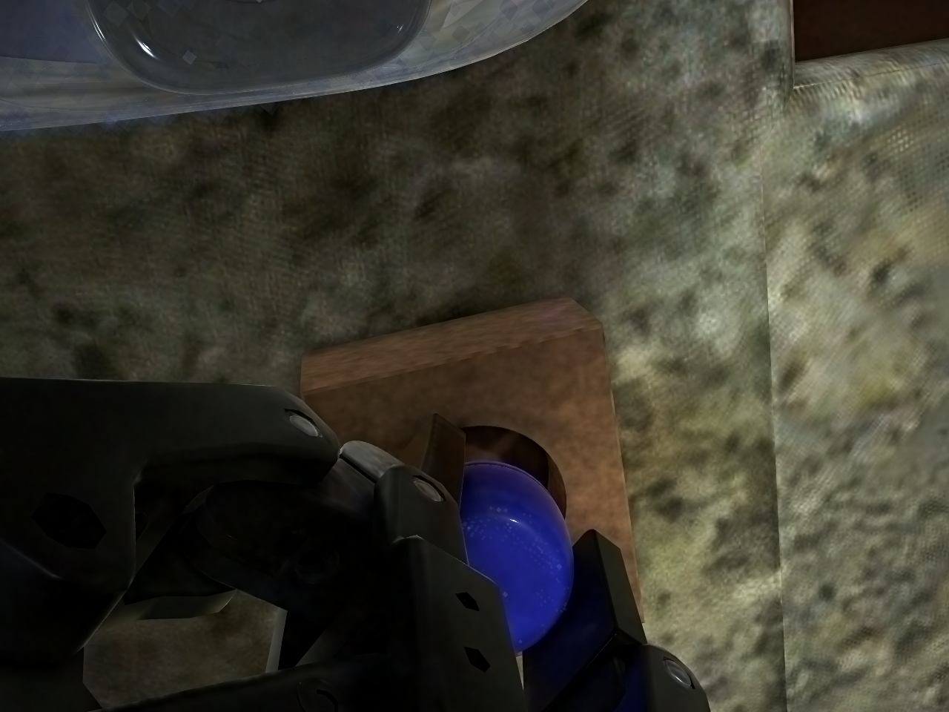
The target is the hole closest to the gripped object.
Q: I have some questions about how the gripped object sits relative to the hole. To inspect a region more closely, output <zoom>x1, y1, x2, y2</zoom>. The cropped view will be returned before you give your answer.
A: <zoom>300, 350, 600, 650</zoom>
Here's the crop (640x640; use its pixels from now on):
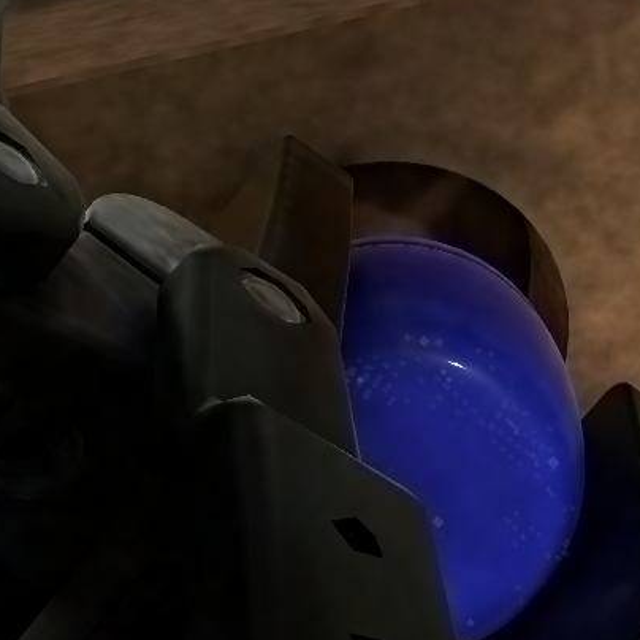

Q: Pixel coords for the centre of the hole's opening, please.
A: (376, 348)

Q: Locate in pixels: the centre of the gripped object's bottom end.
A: (391, 386)

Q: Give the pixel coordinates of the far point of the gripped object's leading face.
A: (442, 530)

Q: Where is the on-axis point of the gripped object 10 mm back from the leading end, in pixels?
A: (391, 434)

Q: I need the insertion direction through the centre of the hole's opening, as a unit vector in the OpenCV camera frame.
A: [-0.17, -0.28, 0.94]

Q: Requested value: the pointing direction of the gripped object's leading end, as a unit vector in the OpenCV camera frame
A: [0.01, -0.21, 0.98]

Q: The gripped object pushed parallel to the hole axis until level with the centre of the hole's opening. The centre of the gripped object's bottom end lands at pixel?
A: (376, 348)

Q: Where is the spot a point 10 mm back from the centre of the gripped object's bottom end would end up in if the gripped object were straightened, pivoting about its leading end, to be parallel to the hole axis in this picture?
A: (412, 442)

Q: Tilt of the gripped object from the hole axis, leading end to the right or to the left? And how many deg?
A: 8° right

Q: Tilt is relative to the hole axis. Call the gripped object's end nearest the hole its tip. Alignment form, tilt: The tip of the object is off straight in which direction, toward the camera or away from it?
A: The tip is off straight by 8° away from the camera.
